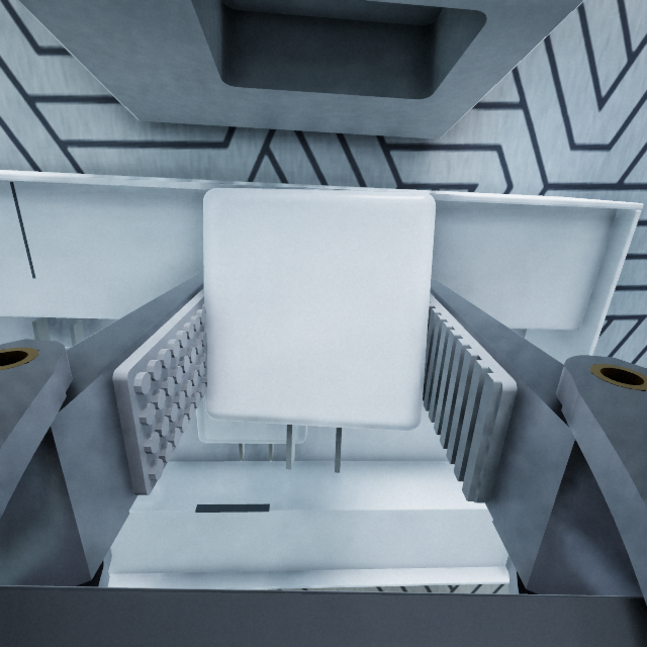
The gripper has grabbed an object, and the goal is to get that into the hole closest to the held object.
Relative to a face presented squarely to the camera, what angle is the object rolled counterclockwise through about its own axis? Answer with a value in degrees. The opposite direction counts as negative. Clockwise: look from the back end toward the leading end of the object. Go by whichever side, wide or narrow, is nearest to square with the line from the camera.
5
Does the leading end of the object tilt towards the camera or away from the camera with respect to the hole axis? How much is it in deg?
towards, 1°
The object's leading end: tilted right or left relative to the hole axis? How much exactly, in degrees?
0°
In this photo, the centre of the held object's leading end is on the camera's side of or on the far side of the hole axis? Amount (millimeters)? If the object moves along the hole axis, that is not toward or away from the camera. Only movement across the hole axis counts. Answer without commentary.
far side, 4.4 mm
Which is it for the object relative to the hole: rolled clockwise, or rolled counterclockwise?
counterclockwise
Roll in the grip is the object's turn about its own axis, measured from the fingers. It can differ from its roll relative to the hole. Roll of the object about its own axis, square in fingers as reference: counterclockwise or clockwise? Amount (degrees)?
counterclockwise, 5°
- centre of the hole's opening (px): (334, 55)
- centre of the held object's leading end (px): (321, 200)
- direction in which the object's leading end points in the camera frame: [0.03, -0.99, -0.13]
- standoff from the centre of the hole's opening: 30.0 mm
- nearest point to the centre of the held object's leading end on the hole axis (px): (330, 196)
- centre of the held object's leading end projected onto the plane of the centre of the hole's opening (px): (325, 66)
